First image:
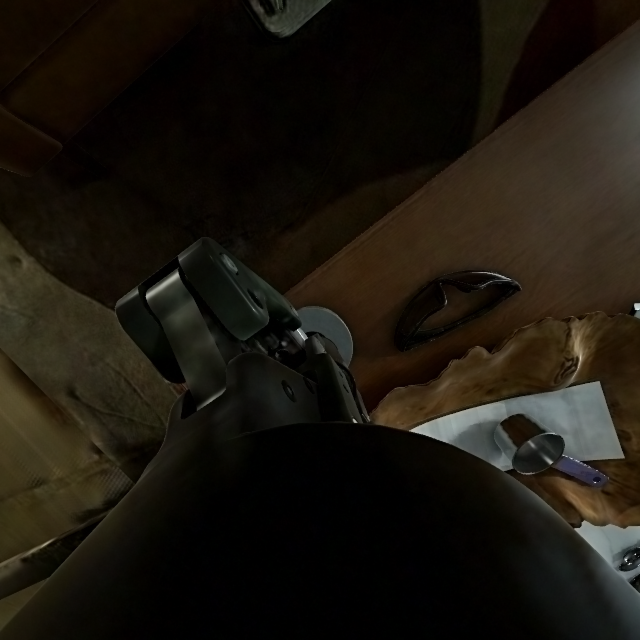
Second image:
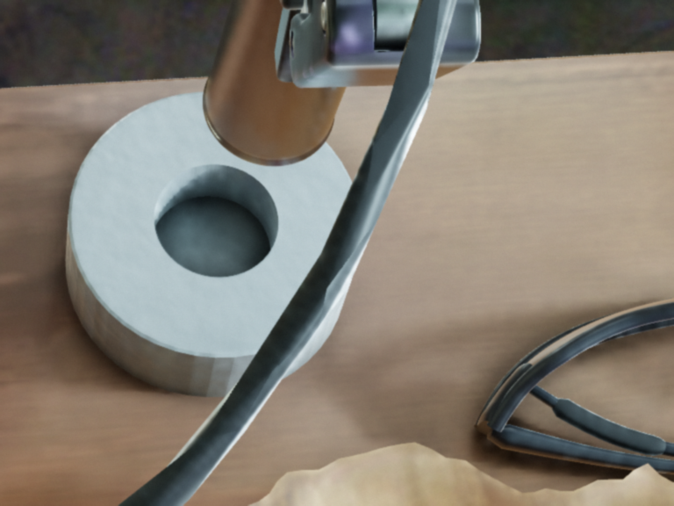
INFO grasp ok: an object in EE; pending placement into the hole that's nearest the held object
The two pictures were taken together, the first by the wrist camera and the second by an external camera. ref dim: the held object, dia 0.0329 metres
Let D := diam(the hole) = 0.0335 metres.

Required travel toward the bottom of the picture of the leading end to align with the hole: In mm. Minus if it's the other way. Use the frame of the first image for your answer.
5.9
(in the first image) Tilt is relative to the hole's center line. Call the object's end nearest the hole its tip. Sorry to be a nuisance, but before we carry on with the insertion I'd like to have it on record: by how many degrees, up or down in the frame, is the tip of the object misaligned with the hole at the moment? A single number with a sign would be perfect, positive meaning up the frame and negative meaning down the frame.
-1.8°
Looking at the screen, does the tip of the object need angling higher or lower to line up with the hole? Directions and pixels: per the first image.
Higher
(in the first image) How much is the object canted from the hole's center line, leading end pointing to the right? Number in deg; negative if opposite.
-2.6
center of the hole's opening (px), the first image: [312, 348]
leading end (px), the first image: [317, 357]
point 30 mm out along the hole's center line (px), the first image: [311, 355]
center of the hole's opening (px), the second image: [216, 220]
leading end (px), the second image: [268, 107]
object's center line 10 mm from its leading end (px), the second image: [275, 87]
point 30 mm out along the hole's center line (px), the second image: [226, 169]
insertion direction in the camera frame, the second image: [-0.13, 0.42, 0.90]
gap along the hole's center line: 59.9 mm
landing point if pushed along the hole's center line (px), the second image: [244, 213]
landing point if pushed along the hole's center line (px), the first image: [318, 342]
